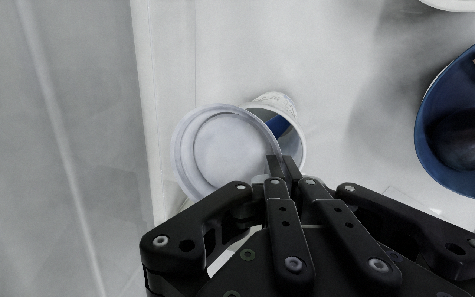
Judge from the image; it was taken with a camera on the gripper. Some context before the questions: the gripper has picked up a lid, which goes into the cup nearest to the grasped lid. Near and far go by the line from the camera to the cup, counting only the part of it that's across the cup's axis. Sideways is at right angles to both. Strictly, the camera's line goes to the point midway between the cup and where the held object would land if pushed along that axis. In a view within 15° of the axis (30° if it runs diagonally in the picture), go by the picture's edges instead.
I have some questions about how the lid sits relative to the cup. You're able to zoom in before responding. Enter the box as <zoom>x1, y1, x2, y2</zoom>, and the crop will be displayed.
<zoom>130, 30, 370, 270</zoom>
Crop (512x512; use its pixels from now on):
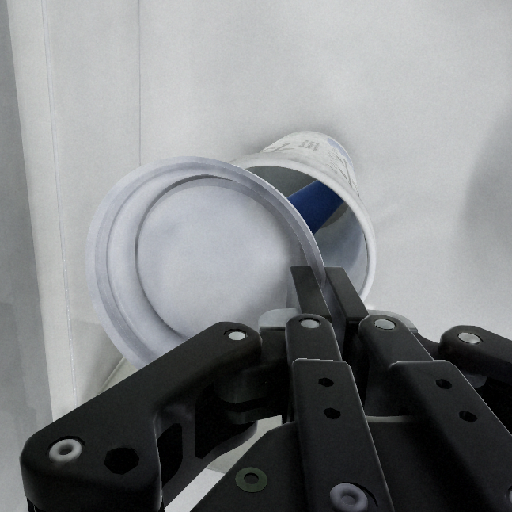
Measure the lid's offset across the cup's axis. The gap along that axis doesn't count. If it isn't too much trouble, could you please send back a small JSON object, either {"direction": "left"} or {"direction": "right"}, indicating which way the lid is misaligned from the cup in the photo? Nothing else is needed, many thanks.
{"direction": "left"}
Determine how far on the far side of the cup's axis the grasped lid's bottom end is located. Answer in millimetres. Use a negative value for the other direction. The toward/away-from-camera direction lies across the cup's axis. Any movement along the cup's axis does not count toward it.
-3.7
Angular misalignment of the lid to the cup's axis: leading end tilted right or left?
right
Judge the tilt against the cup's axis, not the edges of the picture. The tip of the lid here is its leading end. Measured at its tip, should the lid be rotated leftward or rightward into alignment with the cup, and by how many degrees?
Leftward, 7°
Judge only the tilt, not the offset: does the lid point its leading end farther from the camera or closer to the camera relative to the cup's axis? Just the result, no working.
farther
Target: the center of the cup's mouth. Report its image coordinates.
(271, 256)
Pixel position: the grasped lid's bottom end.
(217, 269)
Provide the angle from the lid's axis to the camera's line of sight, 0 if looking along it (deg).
30°
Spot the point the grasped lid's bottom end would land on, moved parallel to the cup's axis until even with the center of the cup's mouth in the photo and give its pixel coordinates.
(240, 232)
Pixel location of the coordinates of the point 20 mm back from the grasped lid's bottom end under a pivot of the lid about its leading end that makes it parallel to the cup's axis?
(201, 294)
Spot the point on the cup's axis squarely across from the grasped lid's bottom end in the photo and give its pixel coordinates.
(253, 297)
